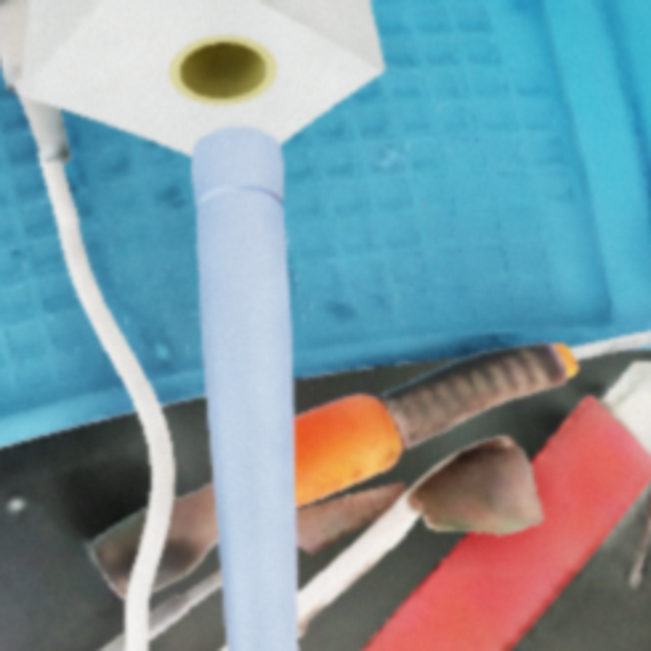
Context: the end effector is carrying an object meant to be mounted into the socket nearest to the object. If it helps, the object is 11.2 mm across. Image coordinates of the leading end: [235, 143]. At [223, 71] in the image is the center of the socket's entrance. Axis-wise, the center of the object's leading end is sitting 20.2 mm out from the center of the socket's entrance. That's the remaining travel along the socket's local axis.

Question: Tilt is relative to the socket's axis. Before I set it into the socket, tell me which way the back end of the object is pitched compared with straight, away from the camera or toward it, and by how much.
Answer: Away from the camera by 11°
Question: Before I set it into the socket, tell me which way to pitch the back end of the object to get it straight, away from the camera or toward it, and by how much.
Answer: Toward the camera by 11°
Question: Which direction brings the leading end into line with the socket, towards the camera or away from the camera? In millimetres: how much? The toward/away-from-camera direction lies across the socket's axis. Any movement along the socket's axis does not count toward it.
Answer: 3.2 mm away
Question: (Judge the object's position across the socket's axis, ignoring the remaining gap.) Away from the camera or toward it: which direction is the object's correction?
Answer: Away from the camera.
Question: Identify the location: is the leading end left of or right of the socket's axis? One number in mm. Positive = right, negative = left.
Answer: +1.0
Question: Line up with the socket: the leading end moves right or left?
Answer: Left
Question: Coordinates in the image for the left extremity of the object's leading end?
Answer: [191, 146]
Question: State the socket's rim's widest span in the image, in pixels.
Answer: 88
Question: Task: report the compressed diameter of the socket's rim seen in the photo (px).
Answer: 56
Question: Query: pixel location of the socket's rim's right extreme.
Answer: [266, 69]
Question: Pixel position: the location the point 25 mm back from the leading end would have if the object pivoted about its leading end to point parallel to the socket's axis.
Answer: [245, 282]
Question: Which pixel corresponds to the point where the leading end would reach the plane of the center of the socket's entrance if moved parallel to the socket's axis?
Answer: [229, 55]
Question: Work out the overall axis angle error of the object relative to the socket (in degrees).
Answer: 11
